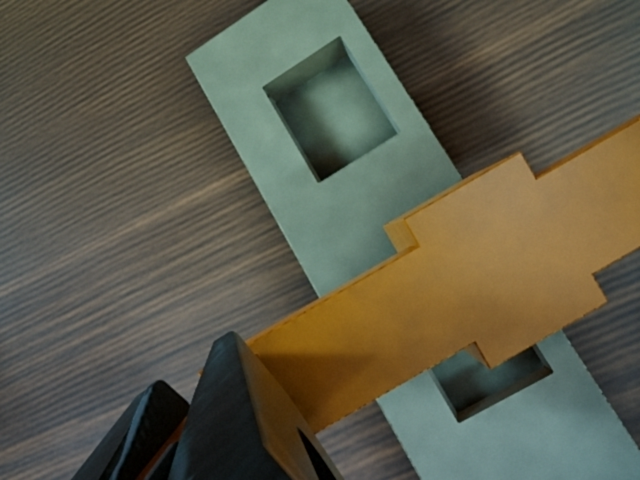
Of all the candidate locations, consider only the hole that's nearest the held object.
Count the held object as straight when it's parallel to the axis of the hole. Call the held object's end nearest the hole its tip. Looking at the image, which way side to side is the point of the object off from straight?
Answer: Left
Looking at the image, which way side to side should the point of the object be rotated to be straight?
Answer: Right
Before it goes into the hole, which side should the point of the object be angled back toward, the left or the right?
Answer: It should be angled back toward the right.
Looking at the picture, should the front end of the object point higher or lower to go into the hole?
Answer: lower
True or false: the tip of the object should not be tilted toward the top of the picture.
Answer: True
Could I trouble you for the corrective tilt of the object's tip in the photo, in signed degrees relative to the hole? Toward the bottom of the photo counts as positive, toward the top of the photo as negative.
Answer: +5°
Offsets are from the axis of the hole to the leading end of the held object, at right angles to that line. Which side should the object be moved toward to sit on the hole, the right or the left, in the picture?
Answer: right
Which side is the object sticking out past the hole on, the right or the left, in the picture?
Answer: left
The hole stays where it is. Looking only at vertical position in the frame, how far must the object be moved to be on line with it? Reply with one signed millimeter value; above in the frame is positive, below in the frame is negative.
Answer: -17.8 mm
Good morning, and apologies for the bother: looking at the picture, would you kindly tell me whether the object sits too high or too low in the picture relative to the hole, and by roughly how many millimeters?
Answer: Too high, by 17.8 mm
